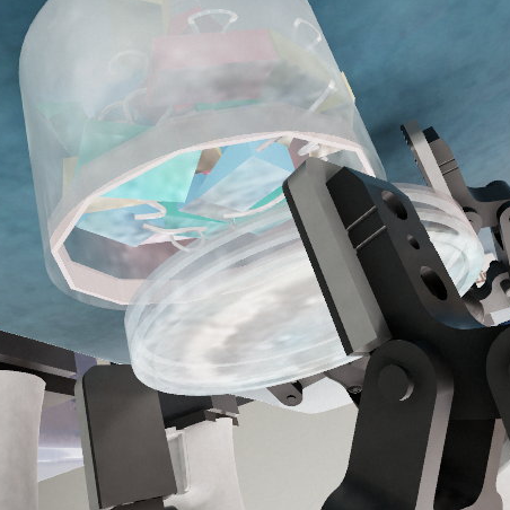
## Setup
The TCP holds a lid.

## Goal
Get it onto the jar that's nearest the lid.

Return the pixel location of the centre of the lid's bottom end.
(300, 290)
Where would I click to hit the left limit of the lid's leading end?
(135, 344)
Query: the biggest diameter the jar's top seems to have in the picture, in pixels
333 px
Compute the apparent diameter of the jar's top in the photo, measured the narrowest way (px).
149 px
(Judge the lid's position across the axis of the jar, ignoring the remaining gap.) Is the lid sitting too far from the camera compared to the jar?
Yes
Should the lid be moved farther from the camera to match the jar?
No
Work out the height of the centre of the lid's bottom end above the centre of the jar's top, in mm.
18.6 mm
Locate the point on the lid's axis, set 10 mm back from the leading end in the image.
(311, 321)
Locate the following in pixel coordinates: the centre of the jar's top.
(225, 237)
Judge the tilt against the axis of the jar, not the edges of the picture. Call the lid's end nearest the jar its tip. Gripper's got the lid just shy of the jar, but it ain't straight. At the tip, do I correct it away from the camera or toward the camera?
Toward
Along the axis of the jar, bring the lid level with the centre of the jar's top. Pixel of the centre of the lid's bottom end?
(281, 236)
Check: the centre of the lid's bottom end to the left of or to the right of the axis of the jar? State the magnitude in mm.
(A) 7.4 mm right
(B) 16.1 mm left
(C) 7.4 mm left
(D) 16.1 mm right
D
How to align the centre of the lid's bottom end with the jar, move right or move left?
Left
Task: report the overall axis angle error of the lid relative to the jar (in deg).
4°
